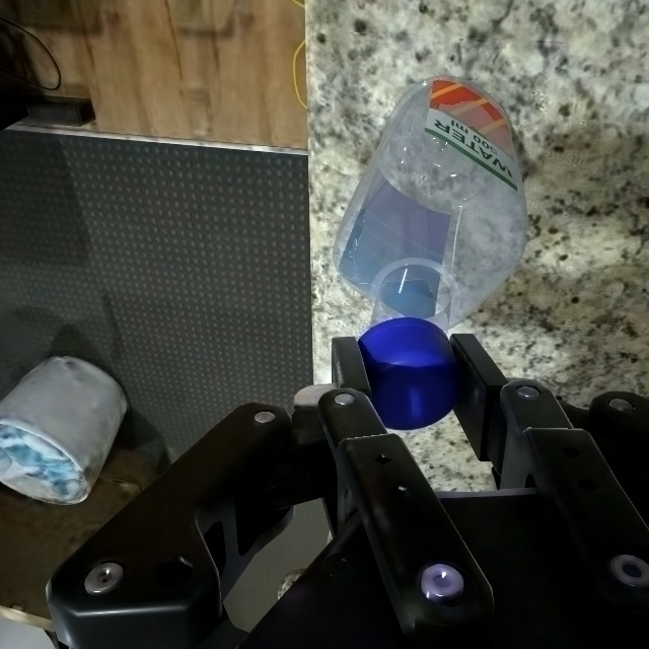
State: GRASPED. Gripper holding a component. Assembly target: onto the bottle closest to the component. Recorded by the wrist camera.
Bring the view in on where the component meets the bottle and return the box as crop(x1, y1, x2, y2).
crop(330, 280, 500, 450)
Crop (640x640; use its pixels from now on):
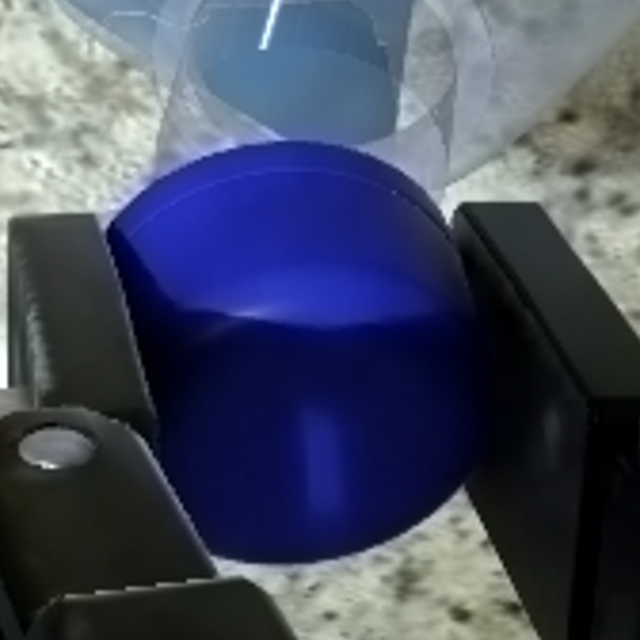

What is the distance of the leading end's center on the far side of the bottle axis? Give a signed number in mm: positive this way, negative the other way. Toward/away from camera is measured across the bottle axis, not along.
3.4

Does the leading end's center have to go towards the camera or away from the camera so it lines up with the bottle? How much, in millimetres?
towards, 3.4 mm

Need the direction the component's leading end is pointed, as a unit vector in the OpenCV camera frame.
[-0.04, -0.59, 0.80]

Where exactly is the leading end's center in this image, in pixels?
(267, 289)

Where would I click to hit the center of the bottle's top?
(296, 167)

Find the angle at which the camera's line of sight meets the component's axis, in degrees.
41°

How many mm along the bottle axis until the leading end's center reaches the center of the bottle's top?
12.2 mm

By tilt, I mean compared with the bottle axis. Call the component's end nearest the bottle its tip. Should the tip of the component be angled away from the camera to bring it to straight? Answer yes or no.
no

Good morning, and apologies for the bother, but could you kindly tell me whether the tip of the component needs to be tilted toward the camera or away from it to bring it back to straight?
Toward

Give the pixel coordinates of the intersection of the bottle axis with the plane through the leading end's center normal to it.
(279, 260)

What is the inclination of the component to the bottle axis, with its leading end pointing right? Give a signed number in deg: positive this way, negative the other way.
-15

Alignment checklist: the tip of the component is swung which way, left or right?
left

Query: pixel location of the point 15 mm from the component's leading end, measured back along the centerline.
(297, 414)
